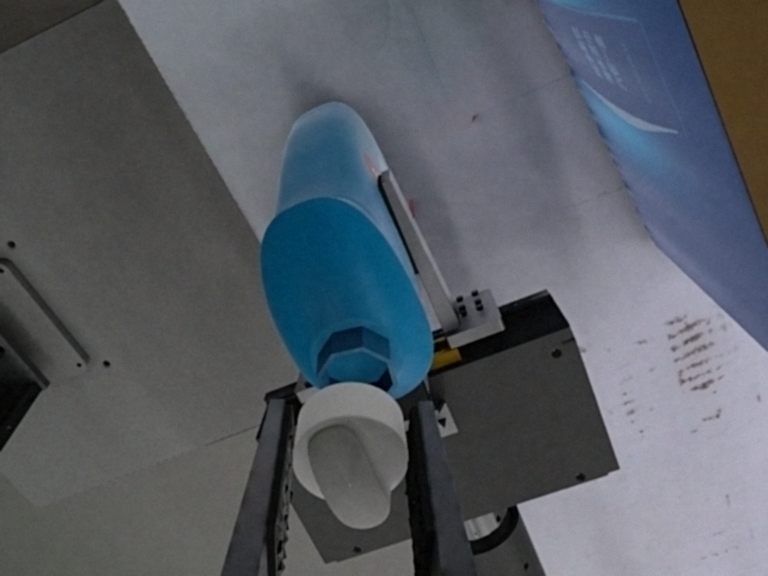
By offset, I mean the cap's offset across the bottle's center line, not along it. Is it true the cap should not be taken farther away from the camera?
Yes

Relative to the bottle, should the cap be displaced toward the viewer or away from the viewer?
Toward the viewer

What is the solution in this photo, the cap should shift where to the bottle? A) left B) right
B

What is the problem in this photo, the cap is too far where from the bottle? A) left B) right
A

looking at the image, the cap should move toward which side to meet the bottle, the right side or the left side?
the right side
